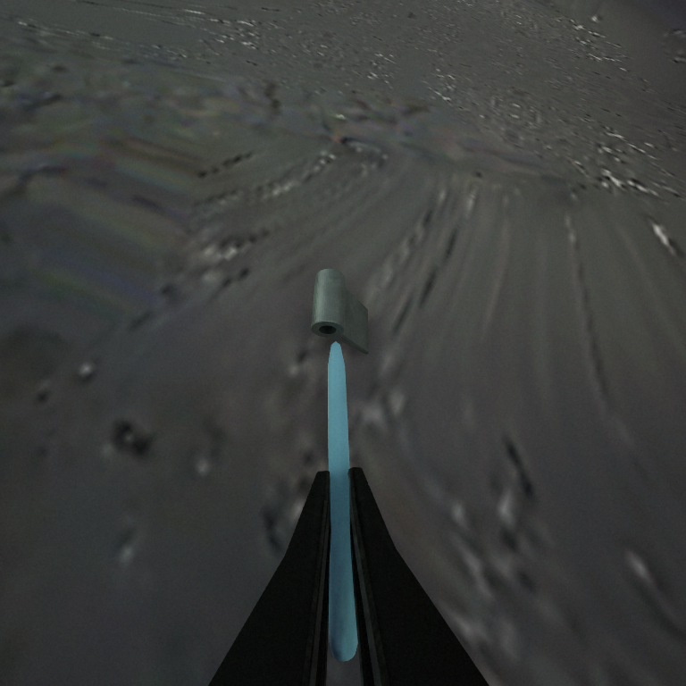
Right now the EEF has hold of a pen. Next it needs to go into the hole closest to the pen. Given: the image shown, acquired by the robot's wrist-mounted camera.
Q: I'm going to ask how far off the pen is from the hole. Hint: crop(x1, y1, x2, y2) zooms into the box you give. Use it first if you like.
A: crop(280, 320, 380, 420)
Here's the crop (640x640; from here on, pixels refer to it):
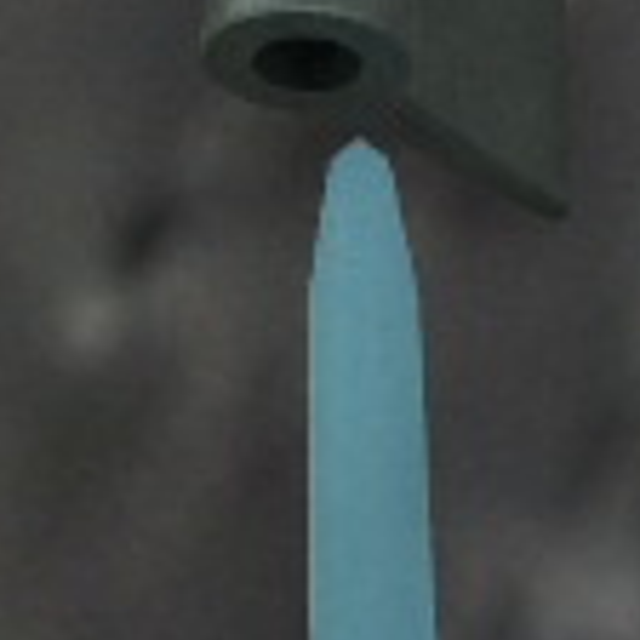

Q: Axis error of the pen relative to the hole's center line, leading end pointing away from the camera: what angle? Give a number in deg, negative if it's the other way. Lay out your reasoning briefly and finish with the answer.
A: If it were straight, the pen would be seen about 64° from end-on
It's seen about 68° from end-on
Its back end leans 68 - 64 = 4° further from the camera, so its leading end points nearer to the camera
=> -4

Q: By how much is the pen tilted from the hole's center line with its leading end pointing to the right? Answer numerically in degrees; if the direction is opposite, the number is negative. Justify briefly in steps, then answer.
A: Leading end at (358, 136)
30 mm back along its center line: (369, 536)
If it were straight, that would be at (343, 532)
The difference has a component of 26.8 px to the right
At about 14.54 px/mm, that's 26.8 / 14.54 = 1.8 mm
Its back end leans asin(1.8 / 30) = 3° that way, so its leading end points to the left
=> -3

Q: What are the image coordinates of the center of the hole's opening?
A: (307, 65)

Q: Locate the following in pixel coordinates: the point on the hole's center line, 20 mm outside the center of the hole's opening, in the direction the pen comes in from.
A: (293, 310)

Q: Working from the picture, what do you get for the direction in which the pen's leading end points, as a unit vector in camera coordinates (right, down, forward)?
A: [-0.04, -0.93, 0.37]

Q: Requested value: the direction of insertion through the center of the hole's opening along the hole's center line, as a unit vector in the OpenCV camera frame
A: [0.02, -0.90, 0.43]

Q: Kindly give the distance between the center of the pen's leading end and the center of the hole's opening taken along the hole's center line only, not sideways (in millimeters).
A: 5.3 mm

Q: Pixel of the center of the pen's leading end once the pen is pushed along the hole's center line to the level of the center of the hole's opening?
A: (360, 76)
